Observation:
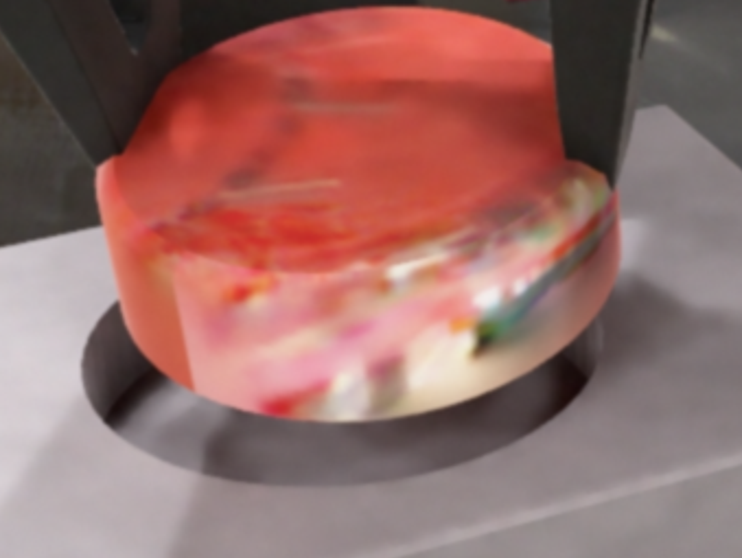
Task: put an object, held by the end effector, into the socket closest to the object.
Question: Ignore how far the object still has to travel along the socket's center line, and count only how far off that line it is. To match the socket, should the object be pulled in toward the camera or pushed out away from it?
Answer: Pulled in
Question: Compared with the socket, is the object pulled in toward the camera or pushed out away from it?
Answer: Pushed out
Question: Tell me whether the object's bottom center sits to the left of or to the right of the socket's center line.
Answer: right
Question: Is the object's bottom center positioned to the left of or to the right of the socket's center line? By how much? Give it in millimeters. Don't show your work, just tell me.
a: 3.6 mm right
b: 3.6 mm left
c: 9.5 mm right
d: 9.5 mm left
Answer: a
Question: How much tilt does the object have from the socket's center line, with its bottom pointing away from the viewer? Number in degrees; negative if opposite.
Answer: 7
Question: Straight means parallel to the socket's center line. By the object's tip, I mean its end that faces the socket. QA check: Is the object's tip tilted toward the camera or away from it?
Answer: The tip is tilted 7° away from the camera.
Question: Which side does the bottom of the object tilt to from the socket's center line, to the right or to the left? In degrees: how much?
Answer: right, 3 degrees
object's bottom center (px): (372, 273)
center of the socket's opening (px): (342, 340)
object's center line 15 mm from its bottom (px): (355, 154)
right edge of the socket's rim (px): (600, 320)
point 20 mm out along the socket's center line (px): (328, 169)
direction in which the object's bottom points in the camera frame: [0.09, 0.81, 0.58]
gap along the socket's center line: 6.2 mm
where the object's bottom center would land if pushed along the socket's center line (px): (375, 324)
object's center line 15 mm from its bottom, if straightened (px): (362, 144)
